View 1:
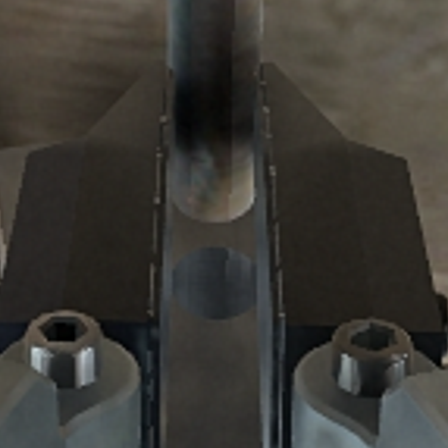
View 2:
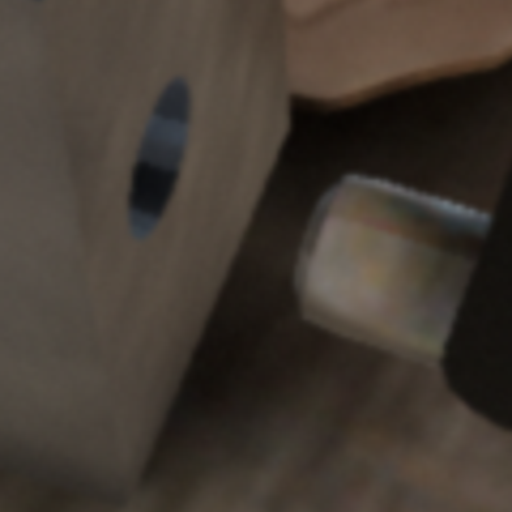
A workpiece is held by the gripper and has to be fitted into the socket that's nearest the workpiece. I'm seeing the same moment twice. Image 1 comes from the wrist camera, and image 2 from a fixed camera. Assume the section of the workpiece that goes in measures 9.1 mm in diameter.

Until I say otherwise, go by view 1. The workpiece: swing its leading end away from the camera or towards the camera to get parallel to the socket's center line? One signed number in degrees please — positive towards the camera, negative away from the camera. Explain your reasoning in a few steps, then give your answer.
If it were straight, the workpiece would be seen about 41° from end-on
It's seen about 46° from end-on
Its back end leans 46 - 41 = 5° away from the camera, so its leading end points towards the camera
So: -5
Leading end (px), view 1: [212, 199]
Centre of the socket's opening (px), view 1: [216, 282]
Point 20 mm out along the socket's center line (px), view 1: [218, 156]
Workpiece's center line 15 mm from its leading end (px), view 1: [214, 92]
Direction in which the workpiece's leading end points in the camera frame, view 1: [0.05, 0.82, 0.58]
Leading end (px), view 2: [310, 240]
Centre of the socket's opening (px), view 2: [160, 158]
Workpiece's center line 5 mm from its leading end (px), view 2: [392, 268]
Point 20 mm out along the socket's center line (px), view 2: [494, 249]
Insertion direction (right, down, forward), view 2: [-0.92, -0.23, 0.33]
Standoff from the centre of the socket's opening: 9.3 mm
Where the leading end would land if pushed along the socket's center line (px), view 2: [162, 199]
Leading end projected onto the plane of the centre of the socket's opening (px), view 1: [212, 256]
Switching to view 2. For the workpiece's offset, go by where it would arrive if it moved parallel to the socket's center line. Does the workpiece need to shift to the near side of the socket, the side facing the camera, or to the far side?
near
